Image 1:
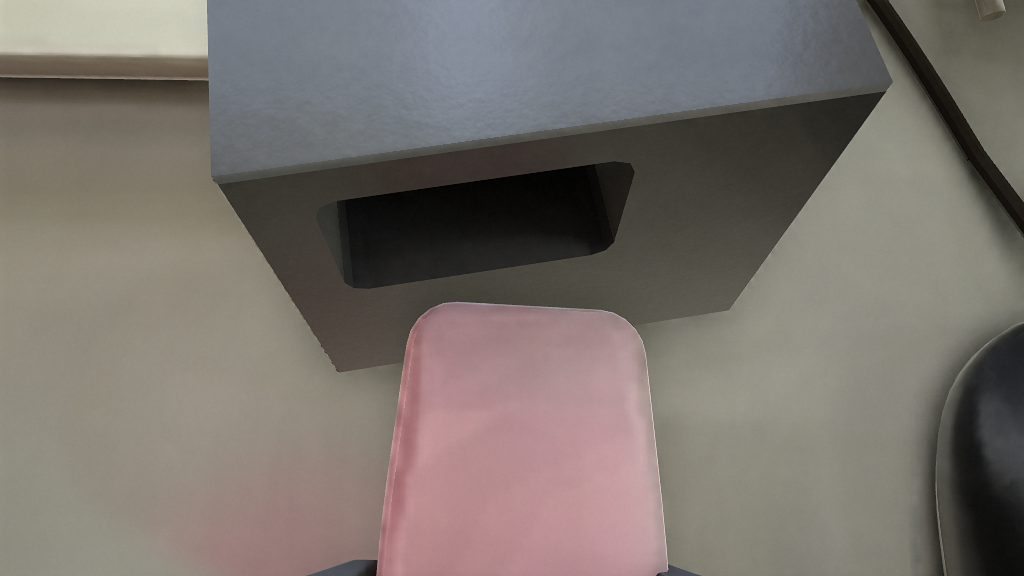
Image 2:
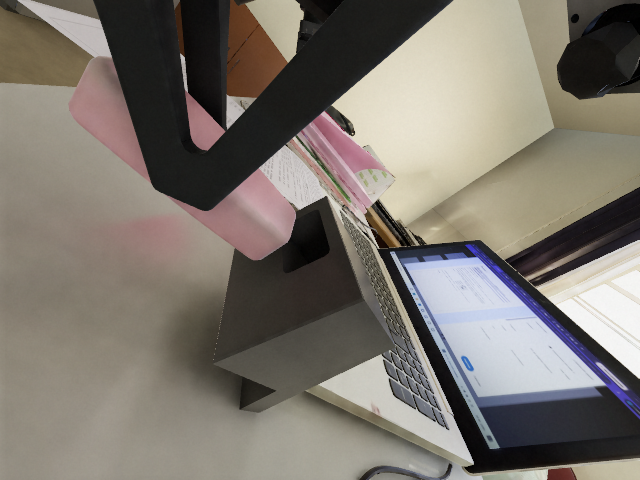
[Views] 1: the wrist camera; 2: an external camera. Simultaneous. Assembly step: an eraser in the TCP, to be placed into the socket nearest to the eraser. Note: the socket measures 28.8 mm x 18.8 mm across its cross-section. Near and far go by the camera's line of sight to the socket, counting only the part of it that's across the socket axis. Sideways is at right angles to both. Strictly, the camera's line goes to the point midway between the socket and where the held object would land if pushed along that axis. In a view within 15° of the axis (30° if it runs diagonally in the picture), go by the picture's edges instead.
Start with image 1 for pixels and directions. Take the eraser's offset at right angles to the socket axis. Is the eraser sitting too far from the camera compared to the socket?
Yes
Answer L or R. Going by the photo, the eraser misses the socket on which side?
R
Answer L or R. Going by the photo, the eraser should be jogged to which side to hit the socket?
L
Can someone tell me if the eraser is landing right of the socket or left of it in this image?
It's landing right of it.
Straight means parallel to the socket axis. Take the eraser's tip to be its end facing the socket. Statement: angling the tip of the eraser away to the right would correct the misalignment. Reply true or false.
false
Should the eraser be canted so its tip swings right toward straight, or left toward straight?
Left
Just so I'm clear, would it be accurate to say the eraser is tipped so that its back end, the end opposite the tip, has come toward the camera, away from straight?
No
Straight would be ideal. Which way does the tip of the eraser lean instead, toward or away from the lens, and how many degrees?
Toward the lens, 10°
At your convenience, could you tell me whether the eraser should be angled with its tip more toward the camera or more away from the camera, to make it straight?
Away
